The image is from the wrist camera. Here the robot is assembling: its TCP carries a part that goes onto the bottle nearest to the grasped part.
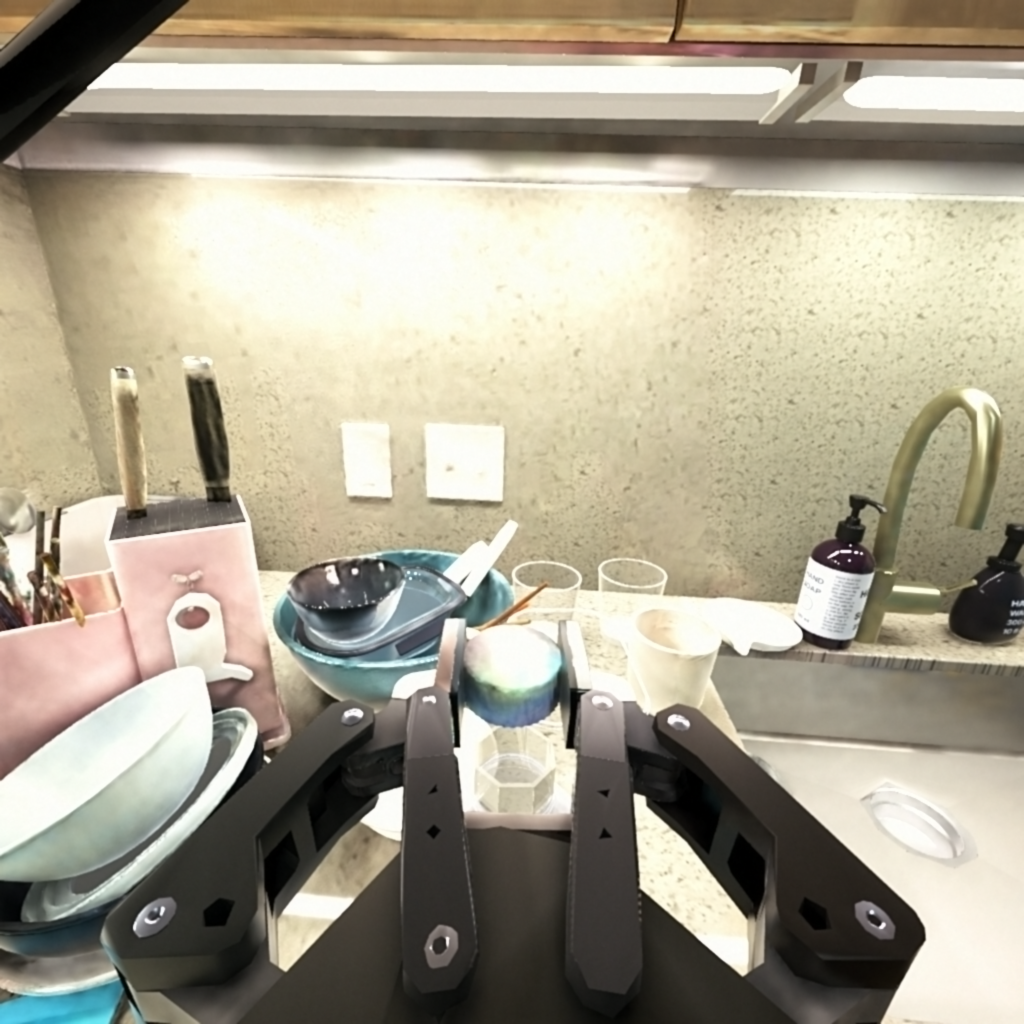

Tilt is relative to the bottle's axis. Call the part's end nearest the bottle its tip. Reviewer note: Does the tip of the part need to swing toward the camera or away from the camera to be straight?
The tip needs to swing 4° toward the camera.
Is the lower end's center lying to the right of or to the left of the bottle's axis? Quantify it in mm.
Left, 2.0 mm
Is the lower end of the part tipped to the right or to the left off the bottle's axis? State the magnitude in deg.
0°
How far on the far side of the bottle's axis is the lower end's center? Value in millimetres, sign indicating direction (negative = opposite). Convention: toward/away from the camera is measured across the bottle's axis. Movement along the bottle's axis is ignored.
9.2
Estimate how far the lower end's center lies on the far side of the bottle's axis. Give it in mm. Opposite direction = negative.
9.2
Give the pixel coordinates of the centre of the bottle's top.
[514, 753]
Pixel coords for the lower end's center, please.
[511, 689]
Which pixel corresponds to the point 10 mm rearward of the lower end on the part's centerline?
[512, 666]
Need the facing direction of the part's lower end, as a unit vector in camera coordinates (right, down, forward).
[-0.04, 0.92, 0.39]
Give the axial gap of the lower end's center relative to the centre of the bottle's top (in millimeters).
18.4 mm
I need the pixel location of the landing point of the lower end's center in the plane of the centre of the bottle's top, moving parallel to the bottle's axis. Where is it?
[509, 732]
